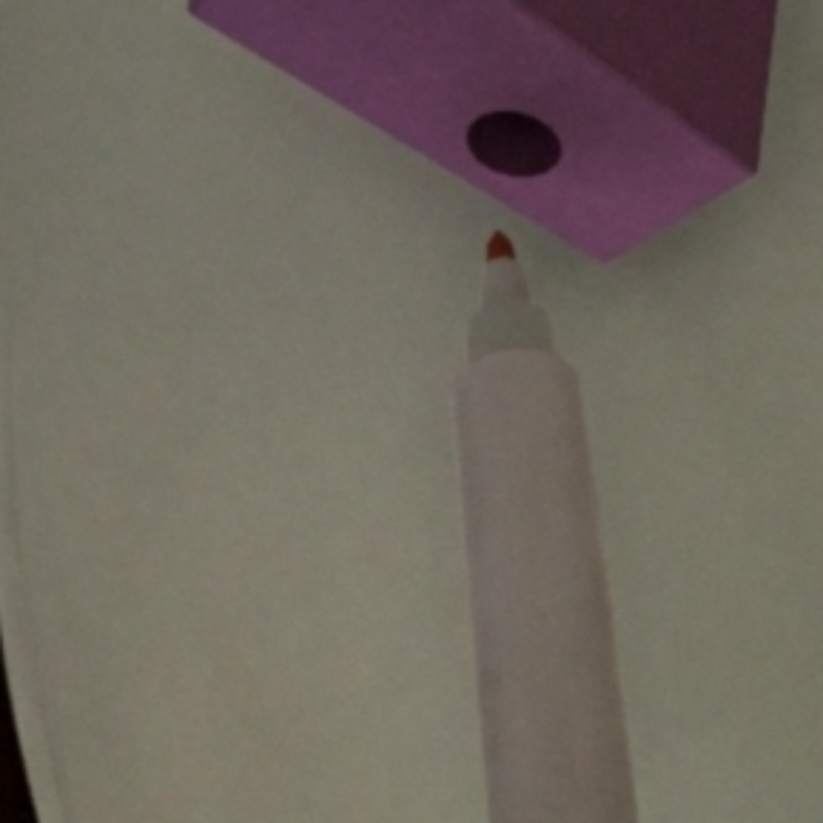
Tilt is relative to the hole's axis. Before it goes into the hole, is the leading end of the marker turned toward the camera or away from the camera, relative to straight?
away

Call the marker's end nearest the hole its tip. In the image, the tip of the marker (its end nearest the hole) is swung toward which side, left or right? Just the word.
left

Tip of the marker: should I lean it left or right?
Right.
